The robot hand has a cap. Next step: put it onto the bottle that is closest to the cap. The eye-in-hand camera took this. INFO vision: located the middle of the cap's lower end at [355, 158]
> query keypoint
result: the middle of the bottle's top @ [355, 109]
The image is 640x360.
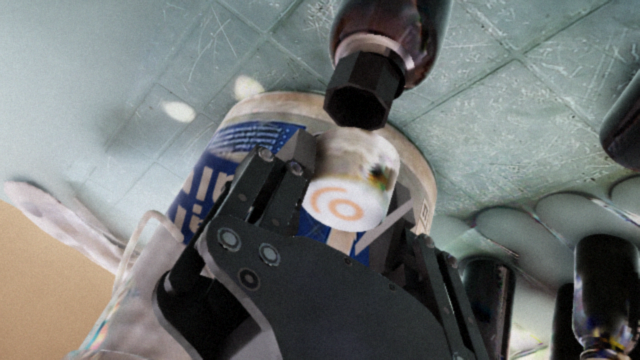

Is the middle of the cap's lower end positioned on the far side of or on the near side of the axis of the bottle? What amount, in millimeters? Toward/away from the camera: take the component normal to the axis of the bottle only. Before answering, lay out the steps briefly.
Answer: Leading end at [355, 158], bottle at [355, 109]
Gap along the axis ≈ 23.1 mm
Pushed straight on, it lands at [371, 111]
Its miss has a component of 3.2 px to the near side
Scale that way ≈ 1.84 px/mm
Offset = 3.2 / 1.84 = 1.7 mm
Answer: Near side, 1.7 mm
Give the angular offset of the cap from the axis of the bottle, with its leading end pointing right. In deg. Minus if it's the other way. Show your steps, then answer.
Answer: Leading end at [355, 158]
20 mm back along its center line: [341, 204]
If it were straight, that would be at [339, 204]
The difference has a component of 2.0 px right
At about 3.07 px/mm, that's 2.0 / 3.07 = 0.7 mm
Its tail end leans asin(0.7 / 20) = 2° that way, so its leading end points left
Answer: -2
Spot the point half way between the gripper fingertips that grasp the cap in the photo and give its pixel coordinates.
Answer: [342, 176]
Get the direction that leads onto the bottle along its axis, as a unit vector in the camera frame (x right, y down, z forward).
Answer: [0.29, -0.77, 0.56]
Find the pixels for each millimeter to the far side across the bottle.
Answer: 1.8
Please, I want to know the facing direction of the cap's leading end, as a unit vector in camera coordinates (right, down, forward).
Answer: [0.26, -0.78, 0.57]
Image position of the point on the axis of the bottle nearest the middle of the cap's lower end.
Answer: [338, 155]
